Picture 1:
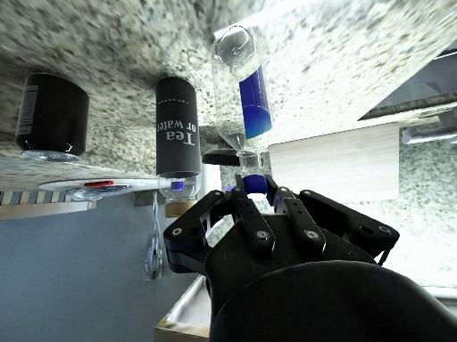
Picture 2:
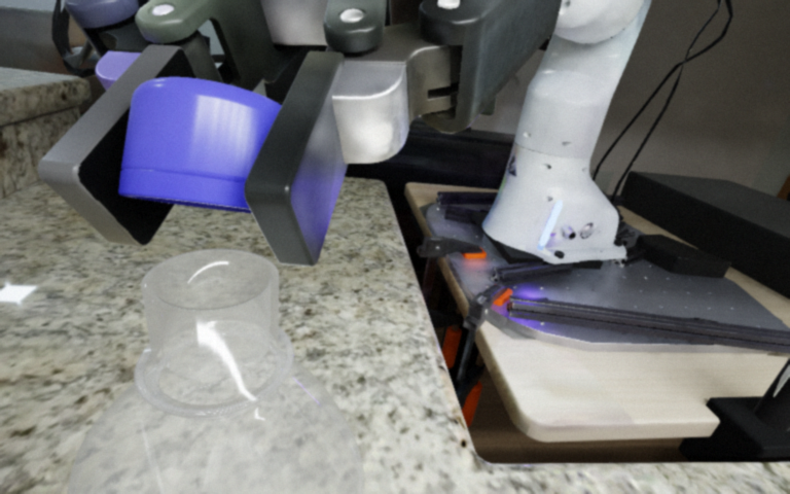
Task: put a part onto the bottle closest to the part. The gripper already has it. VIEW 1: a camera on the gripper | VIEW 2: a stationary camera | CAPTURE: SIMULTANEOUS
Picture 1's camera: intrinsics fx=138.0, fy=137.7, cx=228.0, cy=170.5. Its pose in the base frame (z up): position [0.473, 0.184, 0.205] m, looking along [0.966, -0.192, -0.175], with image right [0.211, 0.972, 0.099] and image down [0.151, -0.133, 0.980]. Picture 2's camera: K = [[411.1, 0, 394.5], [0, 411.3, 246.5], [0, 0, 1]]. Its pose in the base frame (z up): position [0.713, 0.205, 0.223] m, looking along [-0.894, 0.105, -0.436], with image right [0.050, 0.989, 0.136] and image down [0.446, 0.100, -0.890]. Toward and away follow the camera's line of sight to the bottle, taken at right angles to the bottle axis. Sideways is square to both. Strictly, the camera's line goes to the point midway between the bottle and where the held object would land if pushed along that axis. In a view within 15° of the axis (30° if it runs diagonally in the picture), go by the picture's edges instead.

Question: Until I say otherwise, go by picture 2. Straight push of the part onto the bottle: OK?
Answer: Not yet. Swing the part's back end 9° left and 24° toward the camera, pivoting on its leading end. Move the part 1.6 mm toward the camera. Then guide it straight on.
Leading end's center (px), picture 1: (252, 181)
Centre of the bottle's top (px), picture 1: (251, 169)
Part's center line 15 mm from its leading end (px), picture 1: (254, 192)
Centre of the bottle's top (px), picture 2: (214, 277)
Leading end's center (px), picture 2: (212, 207)
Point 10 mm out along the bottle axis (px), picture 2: (211, 232)
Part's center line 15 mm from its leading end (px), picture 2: (221, 128)
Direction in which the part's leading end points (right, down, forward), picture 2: [-0.11, 0.99, 0.01]
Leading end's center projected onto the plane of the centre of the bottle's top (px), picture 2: (216, 272)
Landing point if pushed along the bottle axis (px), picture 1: (251, 169)

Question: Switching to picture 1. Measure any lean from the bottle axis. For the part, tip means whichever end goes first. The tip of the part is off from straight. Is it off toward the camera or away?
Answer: away
